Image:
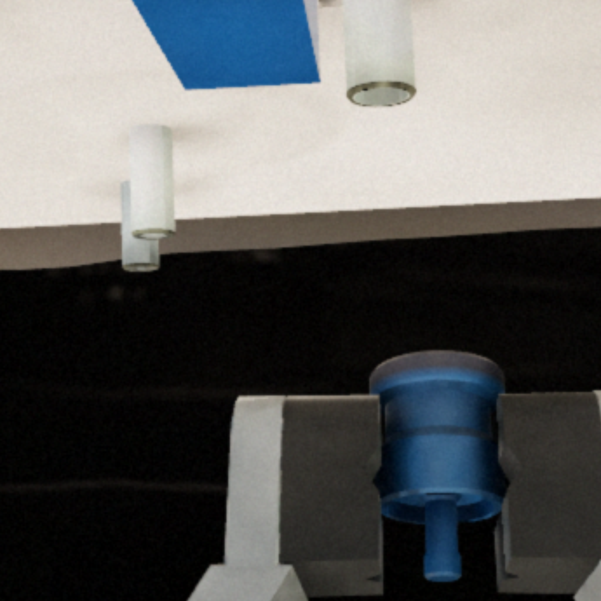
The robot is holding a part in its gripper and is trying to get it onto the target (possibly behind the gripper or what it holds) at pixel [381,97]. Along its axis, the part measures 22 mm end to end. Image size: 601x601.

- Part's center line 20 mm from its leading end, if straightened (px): (446, 562)
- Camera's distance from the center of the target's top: 13.6 cm

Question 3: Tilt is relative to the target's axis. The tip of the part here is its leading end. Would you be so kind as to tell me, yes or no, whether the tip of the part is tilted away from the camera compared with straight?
Yes

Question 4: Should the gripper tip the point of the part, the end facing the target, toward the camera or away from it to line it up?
Toward the camera
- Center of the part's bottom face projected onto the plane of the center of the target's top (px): (420, 70)
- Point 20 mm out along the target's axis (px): (389, 262)

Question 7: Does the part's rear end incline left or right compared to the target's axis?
Left
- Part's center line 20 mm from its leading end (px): (442, 558)
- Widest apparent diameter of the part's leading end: 134 px
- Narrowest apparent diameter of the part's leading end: 49 px

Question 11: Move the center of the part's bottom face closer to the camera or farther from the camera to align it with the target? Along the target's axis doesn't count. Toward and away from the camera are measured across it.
Farther
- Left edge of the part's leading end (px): (369, 376)
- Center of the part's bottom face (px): (436, 374)
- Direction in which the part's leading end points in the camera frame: [0.00, -0.91, 0.41]
